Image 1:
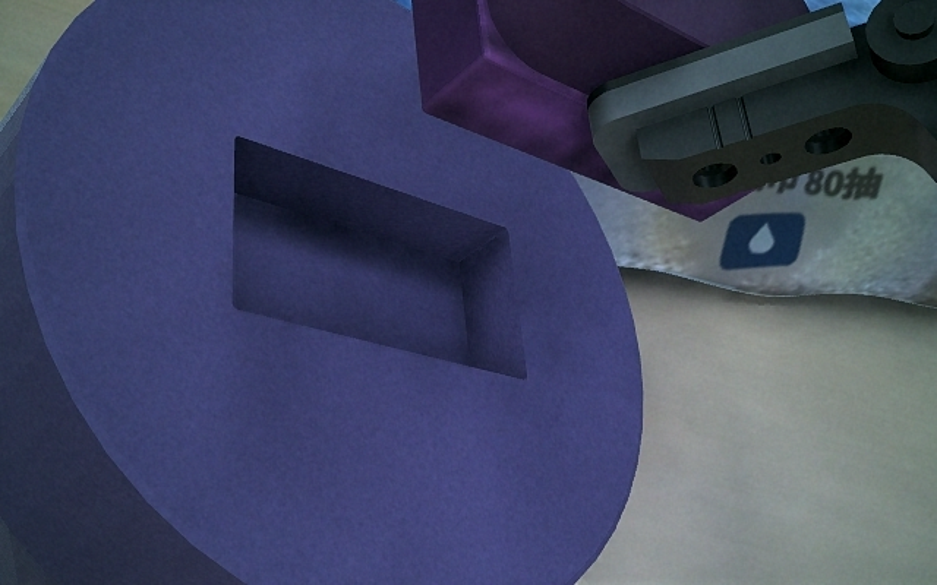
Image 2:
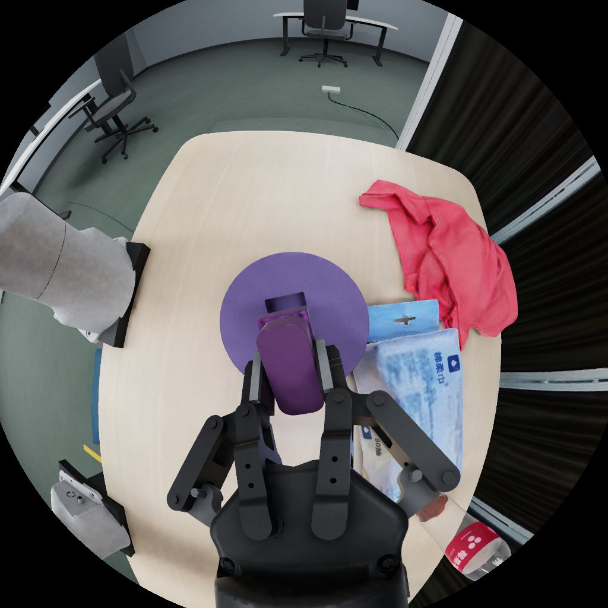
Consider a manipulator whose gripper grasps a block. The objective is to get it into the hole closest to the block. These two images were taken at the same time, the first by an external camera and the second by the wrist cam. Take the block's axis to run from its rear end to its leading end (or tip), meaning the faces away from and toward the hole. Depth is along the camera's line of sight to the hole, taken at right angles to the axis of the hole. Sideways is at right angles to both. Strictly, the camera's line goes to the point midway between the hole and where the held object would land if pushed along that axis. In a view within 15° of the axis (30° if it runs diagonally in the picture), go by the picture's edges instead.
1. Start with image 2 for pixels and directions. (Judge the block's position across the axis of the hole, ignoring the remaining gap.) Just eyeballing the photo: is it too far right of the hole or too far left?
It's too far right.
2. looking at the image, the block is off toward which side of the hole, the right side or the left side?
the right side
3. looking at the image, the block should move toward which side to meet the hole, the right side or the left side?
the left side
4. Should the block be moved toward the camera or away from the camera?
away from the camera
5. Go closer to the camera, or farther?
Farther.
